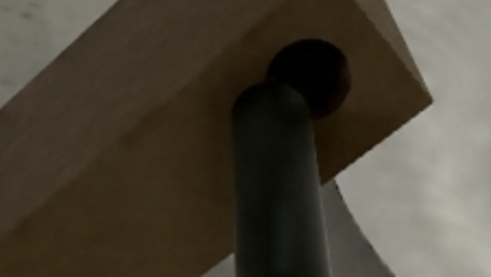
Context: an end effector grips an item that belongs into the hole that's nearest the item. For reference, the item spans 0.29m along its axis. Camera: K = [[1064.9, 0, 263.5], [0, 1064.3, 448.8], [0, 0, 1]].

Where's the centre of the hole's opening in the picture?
(308, 81)

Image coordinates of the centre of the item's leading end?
(270, 117)

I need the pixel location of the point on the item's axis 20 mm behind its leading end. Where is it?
(276, 209)

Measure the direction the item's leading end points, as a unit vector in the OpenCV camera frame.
[-0.03, -0.72, 0.69]

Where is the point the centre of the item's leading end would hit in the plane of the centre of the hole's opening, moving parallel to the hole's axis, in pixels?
(266, 105)

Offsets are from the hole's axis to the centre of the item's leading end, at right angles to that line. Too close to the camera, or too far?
Too far.

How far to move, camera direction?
1 mm toward the camera.

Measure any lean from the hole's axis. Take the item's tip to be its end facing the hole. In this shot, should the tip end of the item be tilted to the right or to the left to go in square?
It should be tilted to the left.

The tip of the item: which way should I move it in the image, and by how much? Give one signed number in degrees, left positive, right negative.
6°

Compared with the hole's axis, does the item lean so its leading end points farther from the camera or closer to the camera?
farther

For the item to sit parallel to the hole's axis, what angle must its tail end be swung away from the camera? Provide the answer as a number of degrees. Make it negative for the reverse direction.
5

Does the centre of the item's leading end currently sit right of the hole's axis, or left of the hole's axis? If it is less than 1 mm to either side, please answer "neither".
left
